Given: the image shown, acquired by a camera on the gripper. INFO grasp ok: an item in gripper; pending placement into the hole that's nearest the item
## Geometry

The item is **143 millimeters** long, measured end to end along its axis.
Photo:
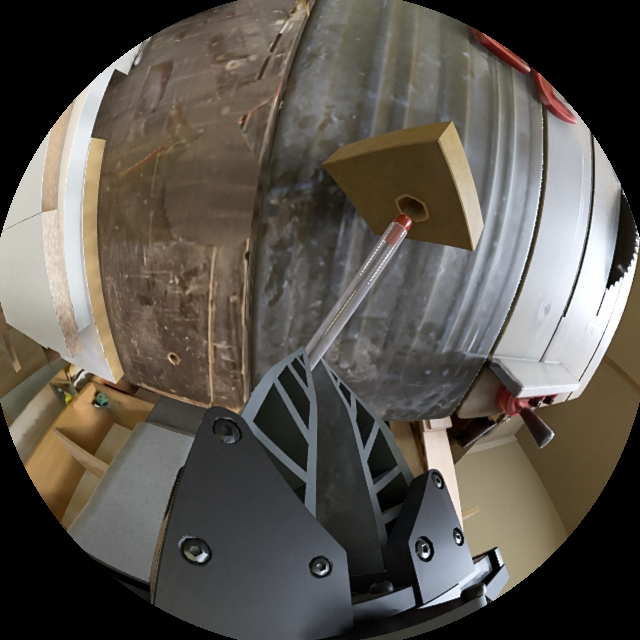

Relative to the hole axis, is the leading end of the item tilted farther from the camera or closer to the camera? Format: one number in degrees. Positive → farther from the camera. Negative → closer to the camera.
-12
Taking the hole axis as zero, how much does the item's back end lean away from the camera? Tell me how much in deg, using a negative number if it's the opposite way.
12
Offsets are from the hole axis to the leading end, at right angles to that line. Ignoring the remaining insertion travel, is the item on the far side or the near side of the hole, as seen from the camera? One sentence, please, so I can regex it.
It is on the near side.
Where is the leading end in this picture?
(406, 217)
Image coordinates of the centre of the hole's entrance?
(411, 208)
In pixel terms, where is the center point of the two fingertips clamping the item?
(308, 355)
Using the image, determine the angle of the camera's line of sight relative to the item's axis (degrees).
66°
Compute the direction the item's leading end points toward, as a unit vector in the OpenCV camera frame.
[0.56, -0.81, -0.16]
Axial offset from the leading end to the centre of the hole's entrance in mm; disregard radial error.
7.7 mm
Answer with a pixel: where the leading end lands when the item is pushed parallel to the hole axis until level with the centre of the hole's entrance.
(413, 205)
